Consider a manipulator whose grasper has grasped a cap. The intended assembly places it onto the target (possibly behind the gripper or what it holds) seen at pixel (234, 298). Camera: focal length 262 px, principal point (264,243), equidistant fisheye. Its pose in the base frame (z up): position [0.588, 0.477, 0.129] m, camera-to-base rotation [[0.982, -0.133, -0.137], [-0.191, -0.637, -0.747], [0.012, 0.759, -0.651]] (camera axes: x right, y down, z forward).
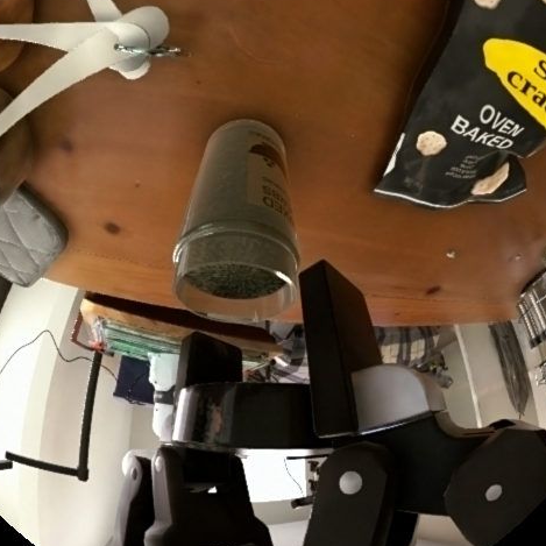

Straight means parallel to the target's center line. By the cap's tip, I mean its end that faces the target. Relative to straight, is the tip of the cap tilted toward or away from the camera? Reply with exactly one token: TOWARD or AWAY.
AWAY

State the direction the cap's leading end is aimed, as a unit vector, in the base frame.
[0.02, -0.14, -0.99]

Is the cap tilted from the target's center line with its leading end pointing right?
Yes

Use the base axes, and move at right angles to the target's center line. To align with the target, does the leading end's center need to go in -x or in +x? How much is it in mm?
-x, 11 mm

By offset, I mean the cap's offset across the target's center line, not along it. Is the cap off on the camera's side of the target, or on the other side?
the camera's side

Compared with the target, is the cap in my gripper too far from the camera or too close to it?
It's too close to the camera.

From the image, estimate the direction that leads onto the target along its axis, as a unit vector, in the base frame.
[0.00, 0.00, -1.00]

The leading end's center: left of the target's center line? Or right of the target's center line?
Right

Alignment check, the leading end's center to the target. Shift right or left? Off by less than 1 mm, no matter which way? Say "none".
Left

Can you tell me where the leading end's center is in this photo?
(267,407)

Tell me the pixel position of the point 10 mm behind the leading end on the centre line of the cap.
(266,445)

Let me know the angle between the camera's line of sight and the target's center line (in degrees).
62°

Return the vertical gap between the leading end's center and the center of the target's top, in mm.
34 mm

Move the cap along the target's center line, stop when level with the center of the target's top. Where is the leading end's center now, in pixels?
(265,292)

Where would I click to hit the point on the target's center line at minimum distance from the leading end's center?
(229,408)
